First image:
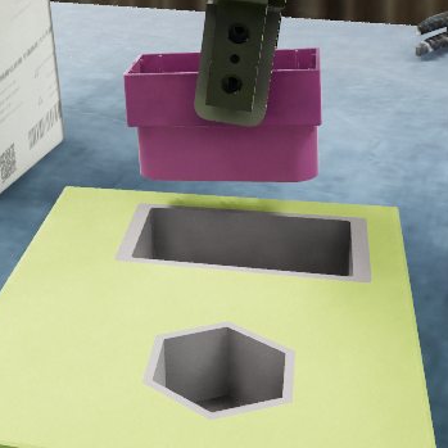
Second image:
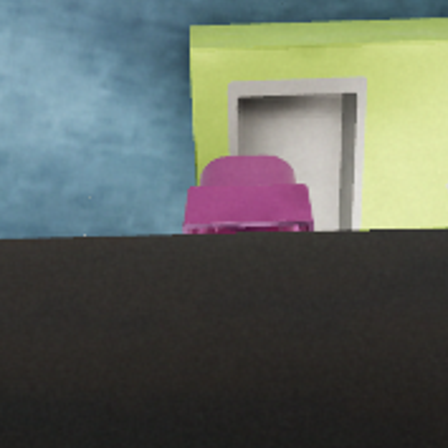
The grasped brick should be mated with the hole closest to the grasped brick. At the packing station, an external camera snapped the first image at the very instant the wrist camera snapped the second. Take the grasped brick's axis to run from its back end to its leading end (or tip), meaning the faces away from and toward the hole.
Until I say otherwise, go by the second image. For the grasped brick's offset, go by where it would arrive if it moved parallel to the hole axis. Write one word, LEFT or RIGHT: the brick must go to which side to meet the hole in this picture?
RIGHT
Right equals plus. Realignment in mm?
17.6 mm
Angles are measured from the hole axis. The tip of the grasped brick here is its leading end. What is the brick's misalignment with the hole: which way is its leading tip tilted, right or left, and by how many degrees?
Right, 4.1 degrees
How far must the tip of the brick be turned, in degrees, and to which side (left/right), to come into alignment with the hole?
4.1 degrees, left
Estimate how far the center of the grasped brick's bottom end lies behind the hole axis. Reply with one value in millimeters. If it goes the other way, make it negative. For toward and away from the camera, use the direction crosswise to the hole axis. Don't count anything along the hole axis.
+2.9
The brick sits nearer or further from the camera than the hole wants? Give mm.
Further, 2.9 mm.
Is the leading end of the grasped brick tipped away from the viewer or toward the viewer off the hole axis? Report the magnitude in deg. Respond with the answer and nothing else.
toward, 1.9°
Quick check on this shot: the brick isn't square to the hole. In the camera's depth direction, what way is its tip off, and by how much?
Toward the camera, 1.9°
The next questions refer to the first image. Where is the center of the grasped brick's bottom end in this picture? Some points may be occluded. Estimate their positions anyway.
[228, 167]
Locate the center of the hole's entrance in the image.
[242, 238]
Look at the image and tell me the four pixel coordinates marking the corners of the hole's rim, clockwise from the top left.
[150, 207], [350, 220], [353, 277], [130, 257]
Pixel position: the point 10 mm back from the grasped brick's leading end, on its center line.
[226, 140]
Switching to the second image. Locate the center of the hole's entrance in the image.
[296, 193]
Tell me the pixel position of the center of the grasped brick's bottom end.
[249, 241]
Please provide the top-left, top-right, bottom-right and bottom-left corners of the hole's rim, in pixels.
[236, 97], [357, 92], [350, 278], [240, 285]
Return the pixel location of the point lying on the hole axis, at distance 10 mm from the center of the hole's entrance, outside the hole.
[301, 208]
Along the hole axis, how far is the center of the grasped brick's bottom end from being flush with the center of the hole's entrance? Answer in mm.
18.1 mm
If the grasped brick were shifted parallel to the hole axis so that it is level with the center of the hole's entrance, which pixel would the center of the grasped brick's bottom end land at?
[245, 212]
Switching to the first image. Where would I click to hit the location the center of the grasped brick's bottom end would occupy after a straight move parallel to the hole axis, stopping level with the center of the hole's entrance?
[228, 214]
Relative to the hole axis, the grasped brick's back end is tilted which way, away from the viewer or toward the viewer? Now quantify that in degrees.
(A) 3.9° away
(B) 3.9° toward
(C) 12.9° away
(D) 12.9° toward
A
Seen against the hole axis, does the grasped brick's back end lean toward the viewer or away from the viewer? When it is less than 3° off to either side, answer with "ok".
away
